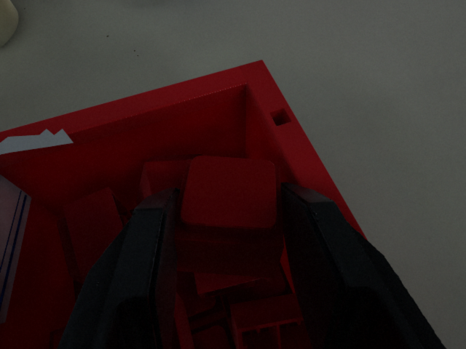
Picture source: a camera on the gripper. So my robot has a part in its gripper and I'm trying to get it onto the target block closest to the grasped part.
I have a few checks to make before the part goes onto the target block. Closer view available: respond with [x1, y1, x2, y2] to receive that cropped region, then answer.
[120, 159, 310, 349]
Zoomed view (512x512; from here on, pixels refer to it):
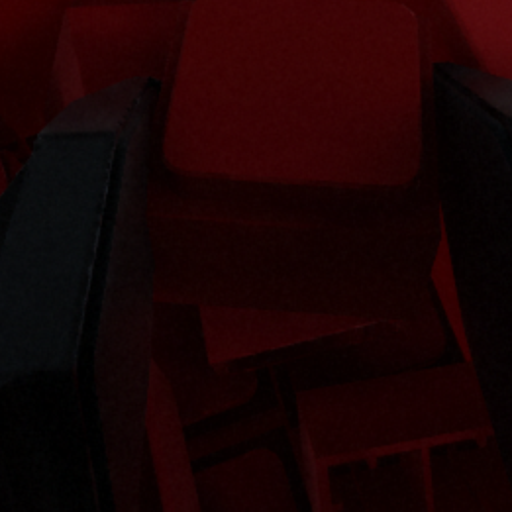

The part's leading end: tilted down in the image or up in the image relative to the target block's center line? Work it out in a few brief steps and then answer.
Leading end at (292, 197)
20 mm back along its center line: (297, 97)
If it were straight, that would be at (285, 136)
The difference has a component of 40.7 px up in the image
At about 8.47 px/mm, that's 40.7 / 8.47 = 4.8 mm
Its back end leans asin(4.8 / 20) = 14° that way, so its leading end points down in the image
Final answer: Down

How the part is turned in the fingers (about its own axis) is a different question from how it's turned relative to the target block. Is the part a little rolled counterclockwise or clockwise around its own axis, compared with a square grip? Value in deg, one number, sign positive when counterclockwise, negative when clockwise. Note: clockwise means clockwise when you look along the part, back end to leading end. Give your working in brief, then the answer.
Across its leading end, its midline runs from (171, 188) to (413, 206)
Square in the fingers, that would run from (170, 202) to (412, 192)
So it's rolled about 8° clockwise
Final answer: -8

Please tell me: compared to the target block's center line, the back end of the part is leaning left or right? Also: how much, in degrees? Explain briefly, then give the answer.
Leading end at (292, 197)
20 mm back along its center line: (297, 97)
If it were straight, that would be at (285, 136)
The difference has a component of 11.5 px right
At about 9.22 px/mm, that's 11.5 / 9.22 = 1.2 mm
Its back end leans asin(1.2 / 20) = 3° that way, so its leading end points left
Final answer: 3° right

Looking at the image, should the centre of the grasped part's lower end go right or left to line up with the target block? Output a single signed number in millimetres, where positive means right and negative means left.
-0.1

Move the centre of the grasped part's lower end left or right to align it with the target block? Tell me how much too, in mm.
0.1 mm left

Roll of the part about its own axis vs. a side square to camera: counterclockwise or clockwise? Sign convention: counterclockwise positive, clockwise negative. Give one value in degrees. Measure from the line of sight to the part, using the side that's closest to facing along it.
-2

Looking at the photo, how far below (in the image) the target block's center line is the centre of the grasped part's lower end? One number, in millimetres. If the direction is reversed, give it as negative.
-3.7

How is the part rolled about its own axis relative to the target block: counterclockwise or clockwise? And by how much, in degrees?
17° clockwise

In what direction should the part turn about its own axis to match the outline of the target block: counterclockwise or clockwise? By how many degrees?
17° counterclockwise
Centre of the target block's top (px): (297, 274)
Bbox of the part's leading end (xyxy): [149, 94, 416, 322]
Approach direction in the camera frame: [0.03, 0.48, 0.87]
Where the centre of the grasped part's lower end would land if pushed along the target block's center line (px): (298, 250)
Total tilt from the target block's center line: 14°
